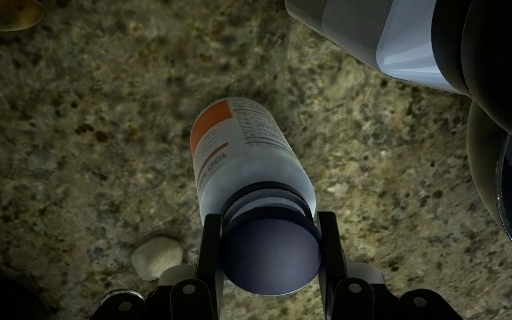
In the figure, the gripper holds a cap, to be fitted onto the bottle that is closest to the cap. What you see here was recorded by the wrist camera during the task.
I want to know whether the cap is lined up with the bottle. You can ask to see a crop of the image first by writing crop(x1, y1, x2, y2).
crop(180, 170, 330, 320)
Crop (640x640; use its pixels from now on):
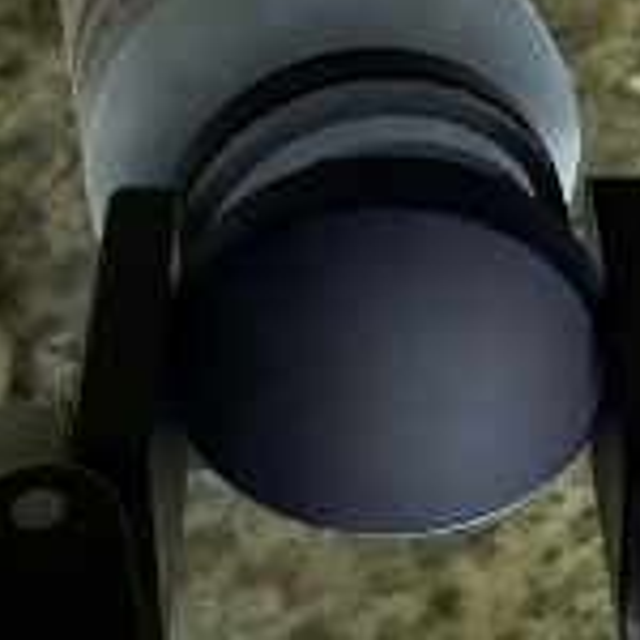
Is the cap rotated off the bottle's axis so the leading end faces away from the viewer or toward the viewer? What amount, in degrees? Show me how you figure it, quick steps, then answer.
Leading end at (387, 330)
10 mm back along its center line: (389, 408)
If it were straight, that would be at (412, 401)
The difference has a component of 1.1 px away from the viewer
At about 9.29 px/mm, that's 1.1 / 9.29 = 0.1 mm
Its back end leans asin(0.1 / 10) = 1° that way, so its leading end points toward the viewer
=> 1 deg toward
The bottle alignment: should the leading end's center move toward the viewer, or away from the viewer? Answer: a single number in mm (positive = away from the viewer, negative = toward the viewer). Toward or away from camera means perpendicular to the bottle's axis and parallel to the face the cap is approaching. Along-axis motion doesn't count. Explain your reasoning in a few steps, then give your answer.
Leading end at (387, 330), bottle at (383, 298)
Gap along the axis ≈ 4.5 mm
Pushed straight on, it lands at (377, 300)
Its miss has a component of 0.1 px away from the viewer
Scale that way ≈ 8.92 px/mm
Offset = 0.1 / 8.92 = 0.0 mm
=> 0.0
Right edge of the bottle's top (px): (557, 236)
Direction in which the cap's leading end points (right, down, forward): [0.01, -0.50, 0.86]
